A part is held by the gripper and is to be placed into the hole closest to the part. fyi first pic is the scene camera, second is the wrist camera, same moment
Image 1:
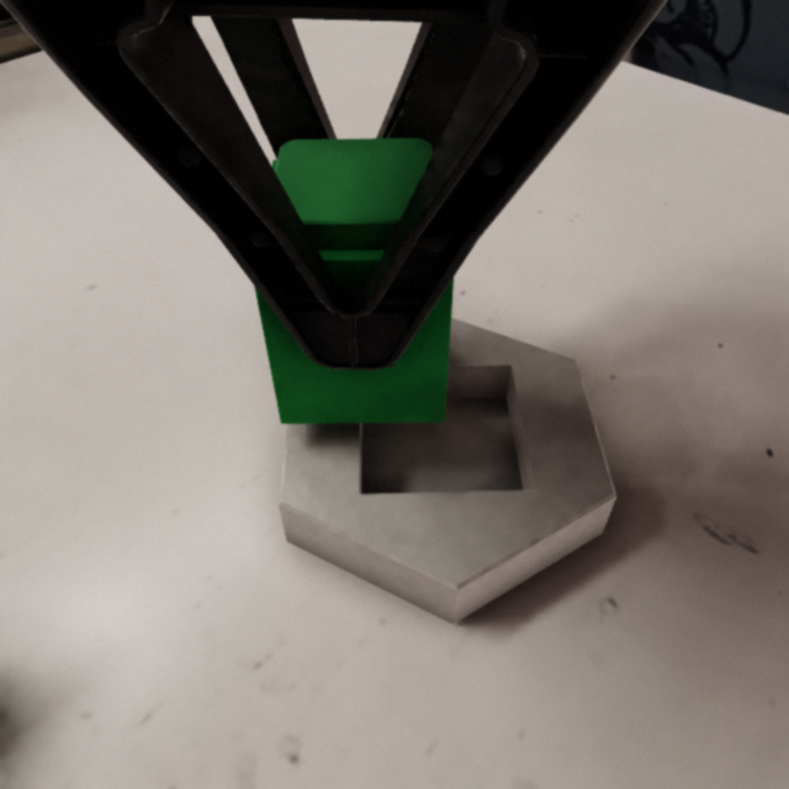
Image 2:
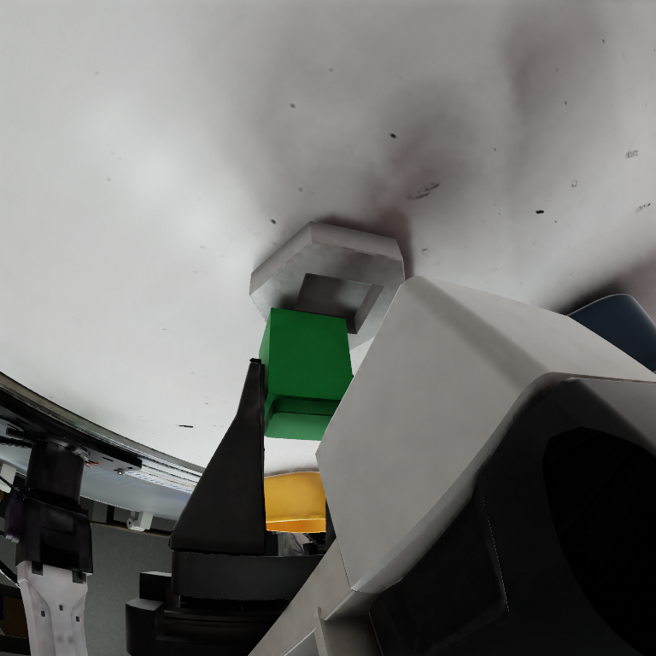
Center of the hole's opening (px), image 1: [441, 424]
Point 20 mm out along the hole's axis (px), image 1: [445, 353]
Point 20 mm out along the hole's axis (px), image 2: [338, 345]

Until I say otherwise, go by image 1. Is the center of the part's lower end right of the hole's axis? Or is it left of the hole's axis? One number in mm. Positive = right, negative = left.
-16
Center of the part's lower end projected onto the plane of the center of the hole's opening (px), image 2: [299, 325]
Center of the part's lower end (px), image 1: [364, 366]

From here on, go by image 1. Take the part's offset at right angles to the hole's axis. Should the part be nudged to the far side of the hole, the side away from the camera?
No
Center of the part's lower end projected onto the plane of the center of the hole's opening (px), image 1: [365, 385]
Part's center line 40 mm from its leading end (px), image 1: [354, 194]

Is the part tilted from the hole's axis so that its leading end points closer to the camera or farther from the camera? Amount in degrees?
0°

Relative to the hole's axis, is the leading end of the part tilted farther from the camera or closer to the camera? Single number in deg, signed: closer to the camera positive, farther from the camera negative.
0
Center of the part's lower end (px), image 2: [299, 335]
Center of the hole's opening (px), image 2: [334, 306]
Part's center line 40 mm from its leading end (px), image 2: [302, 420]

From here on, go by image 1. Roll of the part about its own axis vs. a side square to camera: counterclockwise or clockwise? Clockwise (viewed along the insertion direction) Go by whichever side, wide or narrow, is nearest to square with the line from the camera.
Clockwise
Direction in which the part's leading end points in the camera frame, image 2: [-0.07, -0.79, 0.61]
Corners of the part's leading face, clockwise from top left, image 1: [295, 317], [437, 315], [444, 422], [280, 424]

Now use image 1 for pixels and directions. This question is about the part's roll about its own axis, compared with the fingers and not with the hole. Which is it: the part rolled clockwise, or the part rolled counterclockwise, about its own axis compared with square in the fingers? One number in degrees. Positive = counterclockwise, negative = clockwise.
0
